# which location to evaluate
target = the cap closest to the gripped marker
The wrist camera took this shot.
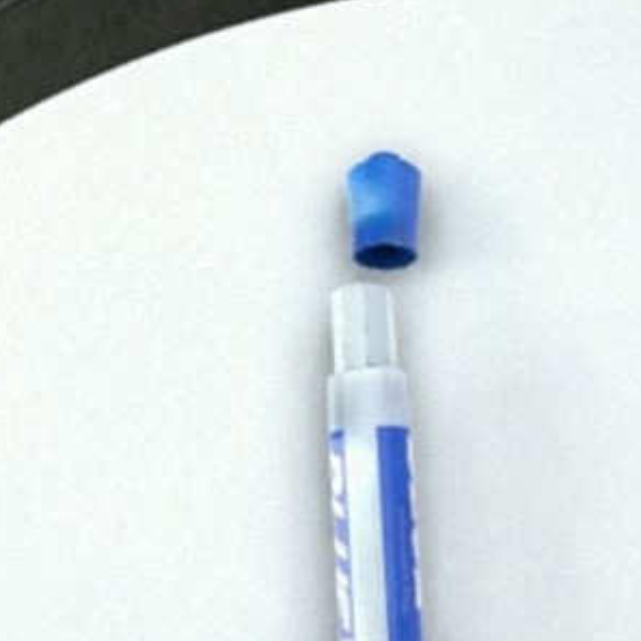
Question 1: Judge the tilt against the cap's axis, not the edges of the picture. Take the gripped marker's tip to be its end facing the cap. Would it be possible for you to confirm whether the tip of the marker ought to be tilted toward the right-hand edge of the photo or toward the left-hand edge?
It ought to be tilted toward the right-hand edge.
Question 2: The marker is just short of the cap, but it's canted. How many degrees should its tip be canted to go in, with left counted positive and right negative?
-3.2°
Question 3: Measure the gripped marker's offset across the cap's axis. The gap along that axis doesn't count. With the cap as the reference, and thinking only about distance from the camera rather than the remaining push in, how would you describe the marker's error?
Closer to the camera than the target
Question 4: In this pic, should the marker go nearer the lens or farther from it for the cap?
Farther
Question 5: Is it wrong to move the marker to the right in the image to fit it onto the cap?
No
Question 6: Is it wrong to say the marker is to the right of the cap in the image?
Yes
